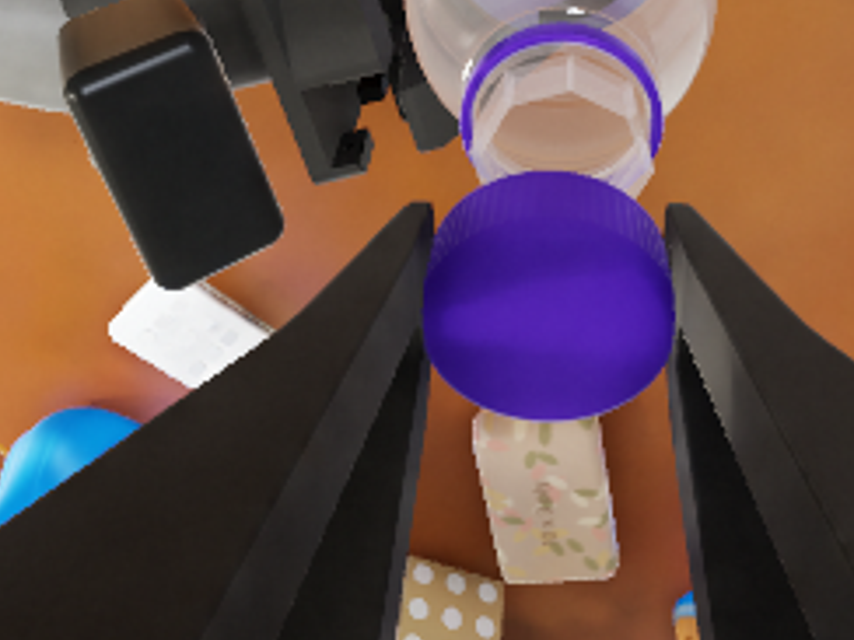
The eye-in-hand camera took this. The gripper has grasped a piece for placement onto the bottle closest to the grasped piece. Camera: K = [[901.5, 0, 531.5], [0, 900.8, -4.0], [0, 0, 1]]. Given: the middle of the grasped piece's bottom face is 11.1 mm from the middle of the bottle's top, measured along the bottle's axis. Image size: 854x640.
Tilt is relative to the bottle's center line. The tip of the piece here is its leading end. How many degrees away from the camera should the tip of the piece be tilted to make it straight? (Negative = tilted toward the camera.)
3°

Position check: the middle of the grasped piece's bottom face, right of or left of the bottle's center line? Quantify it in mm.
left, 1.7 mm

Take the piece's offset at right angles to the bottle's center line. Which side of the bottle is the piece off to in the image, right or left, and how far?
Left, 1.7 mm

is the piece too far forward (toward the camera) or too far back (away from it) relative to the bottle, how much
too far back, 8.0 mm

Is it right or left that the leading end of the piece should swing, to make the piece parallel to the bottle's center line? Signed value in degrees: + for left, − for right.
0

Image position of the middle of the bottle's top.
(562, 163)

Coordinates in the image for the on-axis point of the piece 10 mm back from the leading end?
(548, 326)

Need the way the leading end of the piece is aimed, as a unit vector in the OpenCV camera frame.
[0.02, -0.42, 0.91]

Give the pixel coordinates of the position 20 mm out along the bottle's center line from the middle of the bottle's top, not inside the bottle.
(562, 261)

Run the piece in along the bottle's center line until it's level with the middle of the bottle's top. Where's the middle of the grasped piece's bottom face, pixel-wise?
(549, 213)
